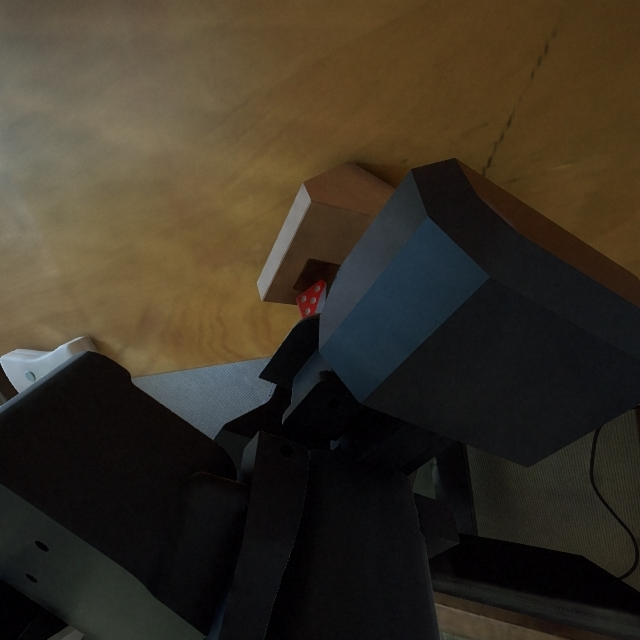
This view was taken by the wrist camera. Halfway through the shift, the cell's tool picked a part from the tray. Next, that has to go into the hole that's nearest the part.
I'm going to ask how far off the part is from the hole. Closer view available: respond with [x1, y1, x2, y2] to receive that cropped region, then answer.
[260, 250, 380, 370]
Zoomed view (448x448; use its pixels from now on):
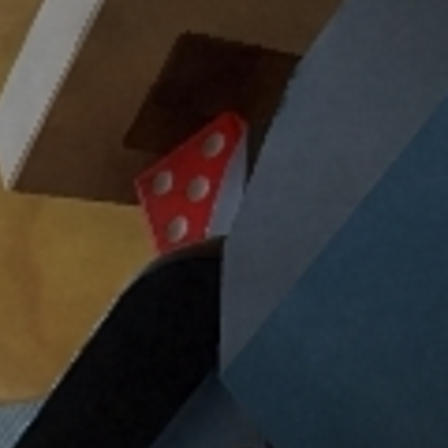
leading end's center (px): (214, 171)
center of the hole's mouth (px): (215, 102)
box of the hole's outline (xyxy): [117, 30, 314, 167]
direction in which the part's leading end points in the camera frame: [-0.24, -0.74, 0.63]
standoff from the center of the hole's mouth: 2.0 mm
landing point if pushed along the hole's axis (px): (210, 159)
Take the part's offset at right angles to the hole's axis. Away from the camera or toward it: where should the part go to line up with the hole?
Toward it
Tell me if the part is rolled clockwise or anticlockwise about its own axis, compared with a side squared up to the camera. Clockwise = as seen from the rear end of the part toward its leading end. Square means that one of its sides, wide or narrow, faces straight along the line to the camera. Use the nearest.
anticlockwise
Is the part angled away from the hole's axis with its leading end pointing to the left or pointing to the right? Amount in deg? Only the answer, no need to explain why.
2° right
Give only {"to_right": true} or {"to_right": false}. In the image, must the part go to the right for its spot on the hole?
{"to_right": true}
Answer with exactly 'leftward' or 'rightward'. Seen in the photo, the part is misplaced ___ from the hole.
leftward
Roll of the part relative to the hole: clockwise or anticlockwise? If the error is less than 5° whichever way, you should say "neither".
clockwise
